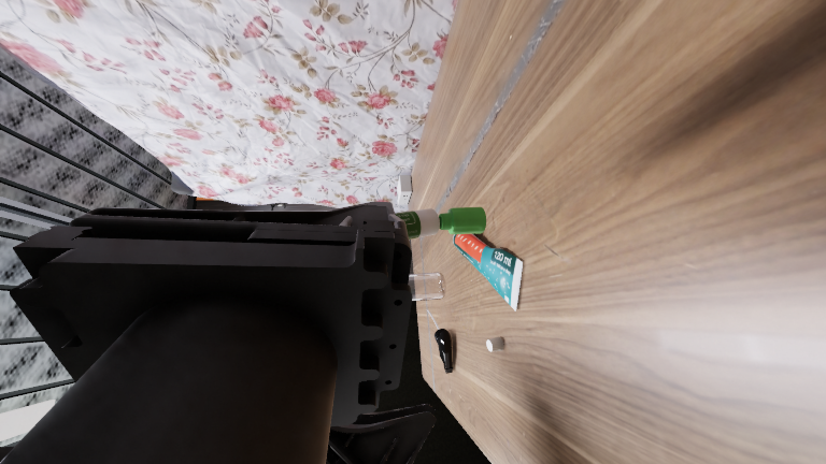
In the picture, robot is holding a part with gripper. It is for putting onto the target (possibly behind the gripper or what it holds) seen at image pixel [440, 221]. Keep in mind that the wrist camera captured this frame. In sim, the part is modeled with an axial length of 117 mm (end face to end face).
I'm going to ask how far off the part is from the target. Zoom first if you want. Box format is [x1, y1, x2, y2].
[380, 160, 490, 270]
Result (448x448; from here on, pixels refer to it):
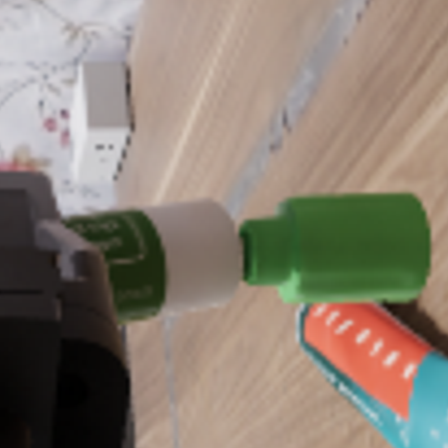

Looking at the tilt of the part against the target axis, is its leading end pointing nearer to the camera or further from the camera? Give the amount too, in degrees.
Further, 20 degrees

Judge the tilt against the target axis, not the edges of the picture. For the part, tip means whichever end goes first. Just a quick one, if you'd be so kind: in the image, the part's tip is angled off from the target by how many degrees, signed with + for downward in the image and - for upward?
-6°

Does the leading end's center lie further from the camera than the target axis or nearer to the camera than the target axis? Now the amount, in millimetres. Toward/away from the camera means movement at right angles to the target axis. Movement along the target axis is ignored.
Unclear from this view: somewhere between 5.0 mm nearer and 6.0 mm further. I'd look again from closer, or from another side.
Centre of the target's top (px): (244, 252)
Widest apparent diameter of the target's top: 68 px
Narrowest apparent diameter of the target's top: 17 px
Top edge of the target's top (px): (243, 217)
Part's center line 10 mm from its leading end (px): (160, 260)
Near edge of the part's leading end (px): (244, 248)
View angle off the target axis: 76 degrees
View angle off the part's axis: 57 degrees
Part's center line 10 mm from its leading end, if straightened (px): (152, 254)
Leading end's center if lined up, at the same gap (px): (218, 253)
